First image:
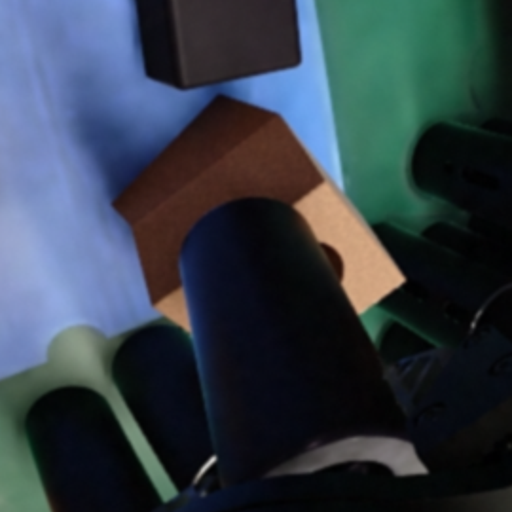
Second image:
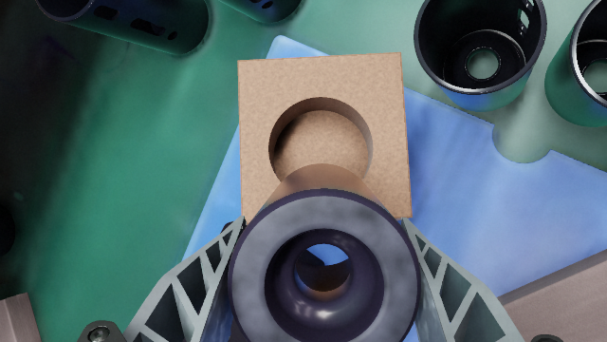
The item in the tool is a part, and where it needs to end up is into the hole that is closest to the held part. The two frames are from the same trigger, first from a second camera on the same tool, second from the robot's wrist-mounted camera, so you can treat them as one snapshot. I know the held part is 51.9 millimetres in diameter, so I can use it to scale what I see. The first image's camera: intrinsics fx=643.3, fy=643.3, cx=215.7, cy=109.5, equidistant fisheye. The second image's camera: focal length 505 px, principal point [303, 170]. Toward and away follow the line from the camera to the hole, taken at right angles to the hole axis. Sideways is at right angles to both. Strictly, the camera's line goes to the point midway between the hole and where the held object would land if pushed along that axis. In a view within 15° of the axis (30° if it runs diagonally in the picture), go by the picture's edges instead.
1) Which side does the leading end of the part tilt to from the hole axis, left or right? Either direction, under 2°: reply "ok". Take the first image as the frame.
Right
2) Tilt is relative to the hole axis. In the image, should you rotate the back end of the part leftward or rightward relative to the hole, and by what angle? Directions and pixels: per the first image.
Rightward, 3°
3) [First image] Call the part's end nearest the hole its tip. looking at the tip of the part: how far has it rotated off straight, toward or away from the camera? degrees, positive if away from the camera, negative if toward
+11°
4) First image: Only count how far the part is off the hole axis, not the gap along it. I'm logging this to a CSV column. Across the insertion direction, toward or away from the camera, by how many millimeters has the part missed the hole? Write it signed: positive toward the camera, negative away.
34
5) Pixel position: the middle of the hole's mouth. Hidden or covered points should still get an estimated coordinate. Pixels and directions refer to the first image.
[286, 288]
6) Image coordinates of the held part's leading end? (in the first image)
[247, 256]
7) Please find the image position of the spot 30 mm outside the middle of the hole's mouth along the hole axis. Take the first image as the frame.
[312, 340]
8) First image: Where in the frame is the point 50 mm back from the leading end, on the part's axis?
[278, 343]
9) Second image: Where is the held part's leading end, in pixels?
[322, 217]
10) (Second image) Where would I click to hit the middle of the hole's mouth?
[320, 148]
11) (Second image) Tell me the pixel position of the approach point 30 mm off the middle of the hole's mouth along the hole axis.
[320, 136]
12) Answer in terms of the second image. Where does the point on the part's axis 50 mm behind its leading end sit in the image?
[322, 238]
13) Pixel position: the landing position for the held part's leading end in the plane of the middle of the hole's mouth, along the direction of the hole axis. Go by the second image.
[322, 217]
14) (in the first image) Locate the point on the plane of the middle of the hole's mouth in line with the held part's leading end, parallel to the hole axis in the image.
[243, 246]
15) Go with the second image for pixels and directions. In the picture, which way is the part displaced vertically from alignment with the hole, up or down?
Down
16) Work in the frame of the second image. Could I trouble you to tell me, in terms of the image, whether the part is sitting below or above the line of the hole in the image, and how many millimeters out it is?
Below, 35 mm
